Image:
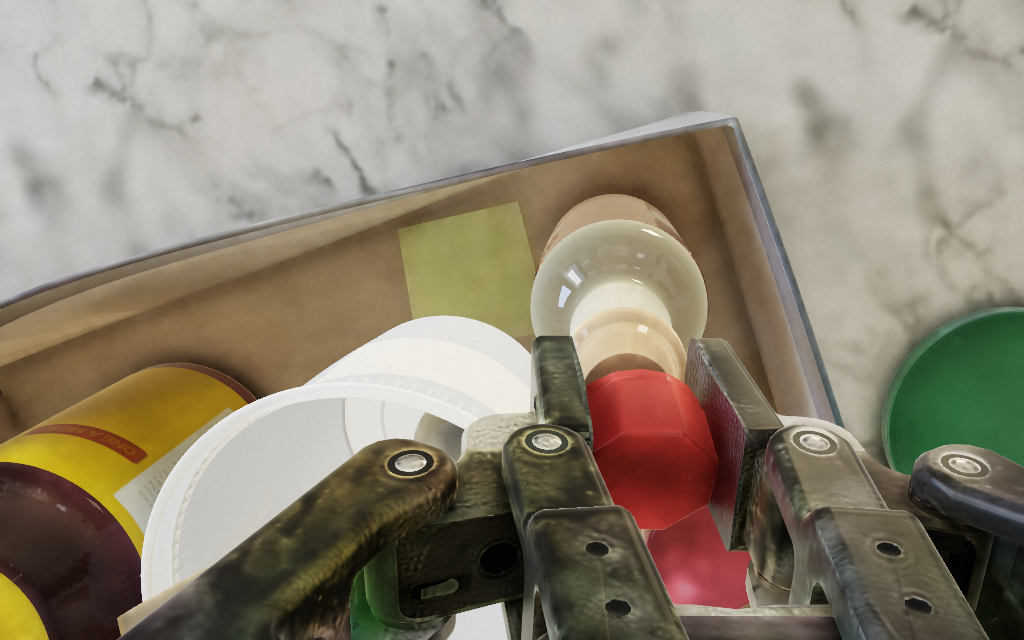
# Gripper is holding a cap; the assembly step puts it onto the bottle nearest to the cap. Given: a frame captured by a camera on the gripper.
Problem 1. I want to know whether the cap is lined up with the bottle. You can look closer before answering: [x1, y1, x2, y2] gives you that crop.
[480, 280, 730, 530]
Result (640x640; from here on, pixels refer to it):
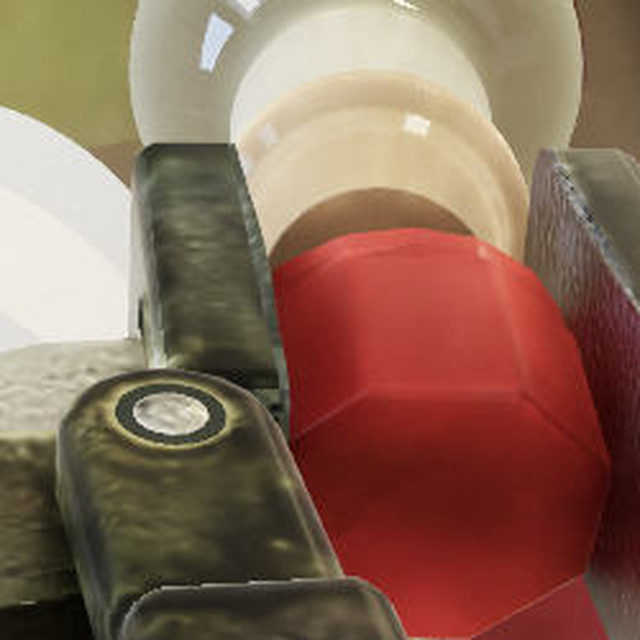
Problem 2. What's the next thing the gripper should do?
Tilt the cap's rear end 3° to the left and 26° nearer to the camera, pivoting on its leading end. Then guide it straight on.
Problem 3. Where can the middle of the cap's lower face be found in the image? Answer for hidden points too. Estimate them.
(391, 359)
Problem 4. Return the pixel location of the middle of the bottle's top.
(377, 302)
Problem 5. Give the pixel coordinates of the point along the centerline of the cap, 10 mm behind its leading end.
(412, 466)
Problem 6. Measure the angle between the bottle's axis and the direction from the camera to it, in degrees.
17°
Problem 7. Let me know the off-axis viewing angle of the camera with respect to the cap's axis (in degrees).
45°
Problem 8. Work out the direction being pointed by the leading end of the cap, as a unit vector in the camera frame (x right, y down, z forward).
[-0.03, -0.61, 0.79]
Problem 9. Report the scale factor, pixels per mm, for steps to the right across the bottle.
13.6
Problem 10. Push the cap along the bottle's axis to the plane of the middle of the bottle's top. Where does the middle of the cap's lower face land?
(384, 304)
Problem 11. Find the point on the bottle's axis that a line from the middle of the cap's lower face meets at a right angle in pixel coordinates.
(383, 356)
